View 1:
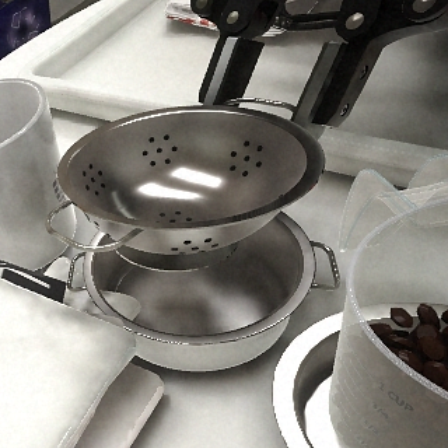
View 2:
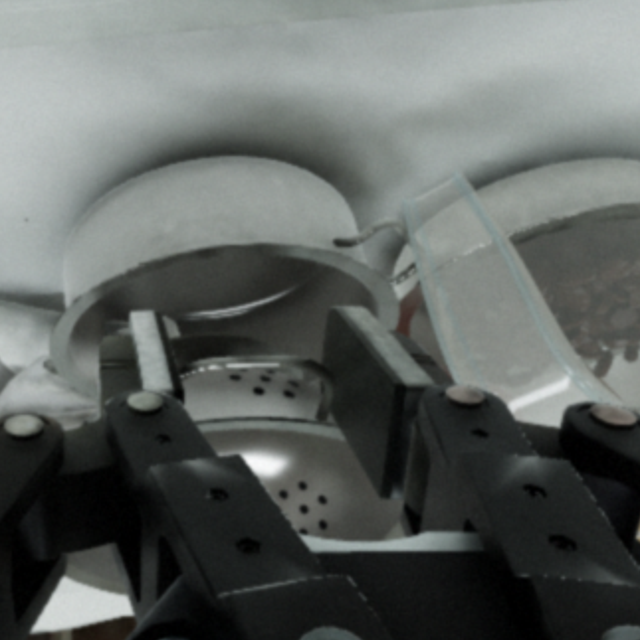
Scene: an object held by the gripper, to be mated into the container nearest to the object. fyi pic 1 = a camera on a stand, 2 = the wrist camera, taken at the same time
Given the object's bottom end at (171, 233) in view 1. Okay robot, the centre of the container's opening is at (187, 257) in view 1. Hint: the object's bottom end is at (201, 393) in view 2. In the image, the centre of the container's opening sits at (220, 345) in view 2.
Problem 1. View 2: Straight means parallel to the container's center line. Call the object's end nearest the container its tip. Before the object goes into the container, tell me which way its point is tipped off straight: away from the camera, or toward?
Away
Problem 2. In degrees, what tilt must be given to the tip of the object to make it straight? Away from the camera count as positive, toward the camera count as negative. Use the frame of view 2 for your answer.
-8.7°
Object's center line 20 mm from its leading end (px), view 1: (173, 198)
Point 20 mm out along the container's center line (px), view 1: (186, 228)
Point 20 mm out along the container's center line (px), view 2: (229, 407)
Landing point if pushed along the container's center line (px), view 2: (195, 348)
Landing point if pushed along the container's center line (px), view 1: (172, 253)
